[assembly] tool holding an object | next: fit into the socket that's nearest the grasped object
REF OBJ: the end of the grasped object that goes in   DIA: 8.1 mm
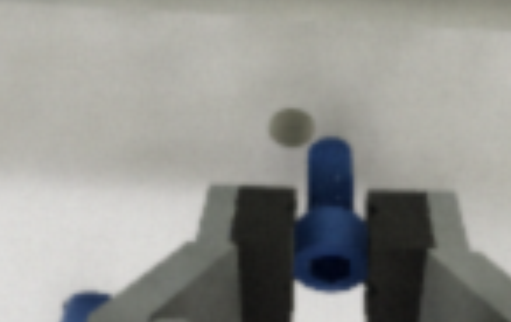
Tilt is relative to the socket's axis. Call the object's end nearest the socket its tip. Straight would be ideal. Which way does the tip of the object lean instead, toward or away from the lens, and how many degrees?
Toward the lens, 5°

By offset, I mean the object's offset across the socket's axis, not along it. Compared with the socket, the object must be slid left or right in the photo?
Left

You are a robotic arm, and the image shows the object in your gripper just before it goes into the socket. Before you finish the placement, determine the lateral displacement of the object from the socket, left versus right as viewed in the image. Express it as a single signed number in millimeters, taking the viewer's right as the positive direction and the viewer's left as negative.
+7 mm

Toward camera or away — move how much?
1 mm toward the camera.

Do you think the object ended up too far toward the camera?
No

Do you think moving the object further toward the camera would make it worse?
No
